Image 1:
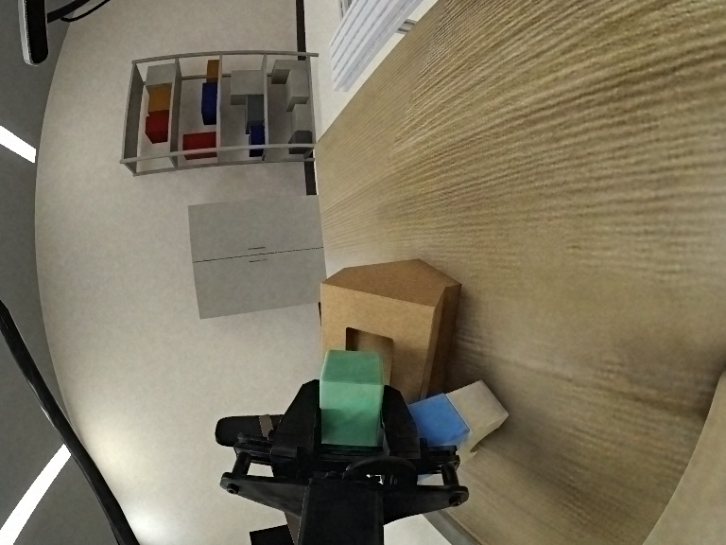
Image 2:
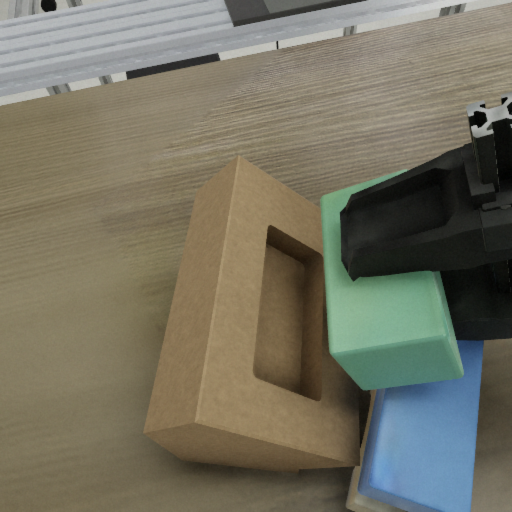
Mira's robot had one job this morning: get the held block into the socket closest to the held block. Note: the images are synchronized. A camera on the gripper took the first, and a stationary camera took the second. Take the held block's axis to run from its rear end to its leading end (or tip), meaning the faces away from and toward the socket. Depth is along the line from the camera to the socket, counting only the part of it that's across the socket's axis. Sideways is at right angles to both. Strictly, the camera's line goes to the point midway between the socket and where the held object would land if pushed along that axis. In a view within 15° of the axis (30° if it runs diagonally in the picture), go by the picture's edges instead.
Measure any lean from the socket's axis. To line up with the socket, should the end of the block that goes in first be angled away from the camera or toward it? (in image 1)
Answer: toward
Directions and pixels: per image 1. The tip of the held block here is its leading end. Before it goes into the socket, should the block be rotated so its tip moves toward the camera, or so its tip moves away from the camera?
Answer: It should be rotated so its tip moves toward the camera.
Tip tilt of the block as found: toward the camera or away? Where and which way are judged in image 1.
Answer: As found, the tip is tilted 14° away from the camera.
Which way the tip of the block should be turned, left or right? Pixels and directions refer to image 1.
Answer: It should be turned to the right.
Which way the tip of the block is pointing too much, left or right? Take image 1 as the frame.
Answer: It points too much to the left.
